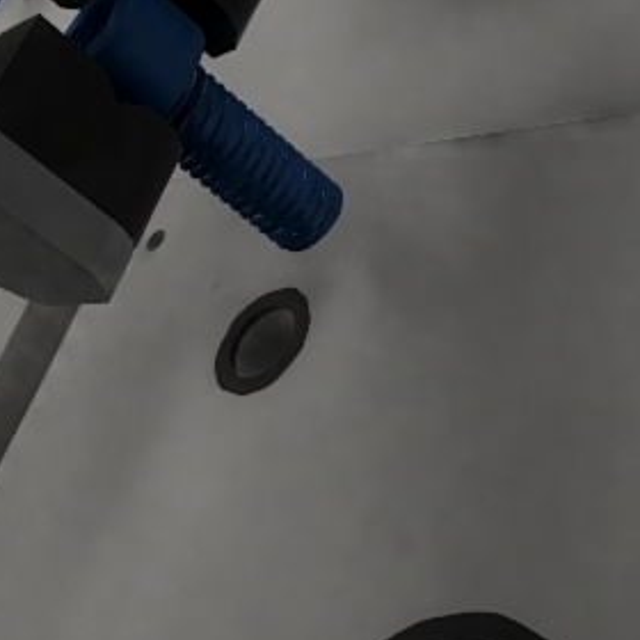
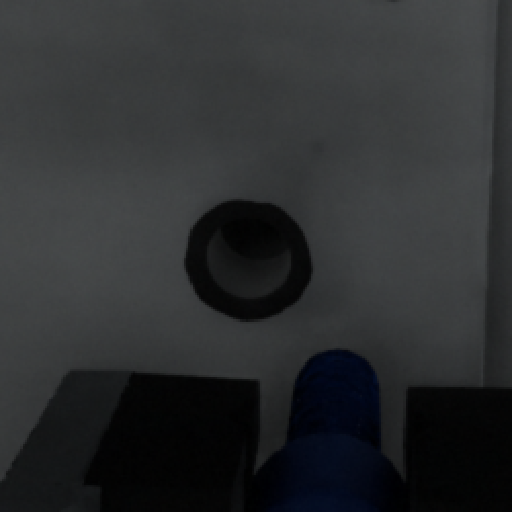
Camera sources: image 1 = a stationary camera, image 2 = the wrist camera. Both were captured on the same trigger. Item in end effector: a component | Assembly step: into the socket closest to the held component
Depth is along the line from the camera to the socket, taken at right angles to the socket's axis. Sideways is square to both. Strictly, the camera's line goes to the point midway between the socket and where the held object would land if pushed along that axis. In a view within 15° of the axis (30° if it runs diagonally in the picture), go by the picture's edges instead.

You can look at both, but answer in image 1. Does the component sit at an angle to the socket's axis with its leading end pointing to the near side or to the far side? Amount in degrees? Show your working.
If it were straight, the component would be seen about 56° from end-on
It's seen about 60° from end-on
Its tail end leans 60 - 56 = 4° to the far side, so its leading end points to the near side
=> Near side, 4°
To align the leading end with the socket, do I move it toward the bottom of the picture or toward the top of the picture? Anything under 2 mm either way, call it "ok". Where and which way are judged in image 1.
Down
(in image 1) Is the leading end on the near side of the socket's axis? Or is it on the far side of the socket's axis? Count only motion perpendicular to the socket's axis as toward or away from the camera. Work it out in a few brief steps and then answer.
Image 1: leading end at (311, 219), socket at (261, 341)
Image 2: leading end at (336, 389), socket at (248, 260)
Let g be the gap along the axis, d the offset away from image 1's camera, and s the offset downward in image 1
s ≈ -12.5 mm
In image 1 it looks 3.4 mm out along the axis: 0.8 g + 0.59 d + 0.04 s = 3.4
In image 2 it looks 8.6 mm out along the axis: 0.42 g - 0.89 d - 0.18 s = 8.6
Solving: g = 7.5 mm, d = -3.6 mm
=> Near side
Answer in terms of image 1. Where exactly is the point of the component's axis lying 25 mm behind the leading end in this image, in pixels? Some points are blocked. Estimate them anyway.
(116, 55)
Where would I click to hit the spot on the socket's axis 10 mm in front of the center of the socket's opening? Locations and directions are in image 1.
(197, 291)
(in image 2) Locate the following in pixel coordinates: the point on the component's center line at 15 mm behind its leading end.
(330, 477)
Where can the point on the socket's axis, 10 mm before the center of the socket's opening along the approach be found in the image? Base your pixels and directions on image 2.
(234, 307)
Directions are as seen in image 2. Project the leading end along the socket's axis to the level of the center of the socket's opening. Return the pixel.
(339, 348)
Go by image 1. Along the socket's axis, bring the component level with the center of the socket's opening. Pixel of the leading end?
(357, 260)
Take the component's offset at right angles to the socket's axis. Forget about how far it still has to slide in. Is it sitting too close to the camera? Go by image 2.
No
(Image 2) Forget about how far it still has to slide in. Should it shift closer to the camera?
Yes
